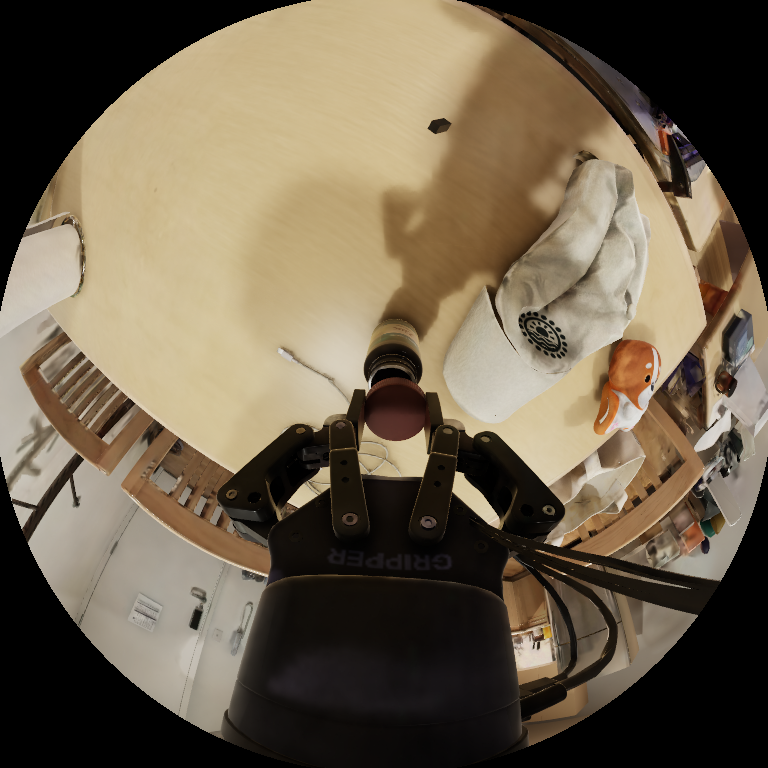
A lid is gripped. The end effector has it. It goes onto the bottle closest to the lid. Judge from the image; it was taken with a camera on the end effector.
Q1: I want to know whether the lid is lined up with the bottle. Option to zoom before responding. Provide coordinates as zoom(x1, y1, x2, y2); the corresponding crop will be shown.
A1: zoom(350, 340, 460, 450)
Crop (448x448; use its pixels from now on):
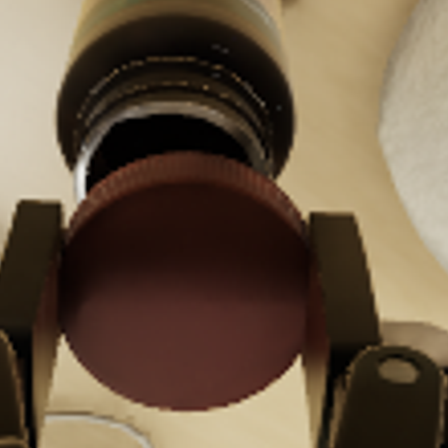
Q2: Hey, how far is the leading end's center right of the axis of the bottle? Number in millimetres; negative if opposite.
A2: 3.4
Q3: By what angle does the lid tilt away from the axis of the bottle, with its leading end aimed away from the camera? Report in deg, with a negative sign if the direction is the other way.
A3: 9.1
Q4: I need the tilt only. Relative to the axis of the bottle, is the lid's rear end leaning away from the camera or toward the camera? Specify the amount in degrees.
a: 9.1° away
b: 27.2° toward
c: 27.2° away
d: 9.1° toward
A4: d
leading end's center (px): [187, 271]
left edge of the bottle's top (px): [72, 185]
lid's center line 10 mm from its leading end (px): [186, 301]
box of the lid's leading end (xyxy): [59, 151, 315, 378]
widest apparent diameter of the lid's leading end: 256 px
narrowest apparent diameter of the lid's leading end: 226 px
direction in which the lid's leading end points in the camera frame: [0.05, -0.39, 0.92]
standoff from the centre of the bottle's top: 23.4 mm
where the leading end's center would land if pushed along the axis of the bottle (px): [189, 192]
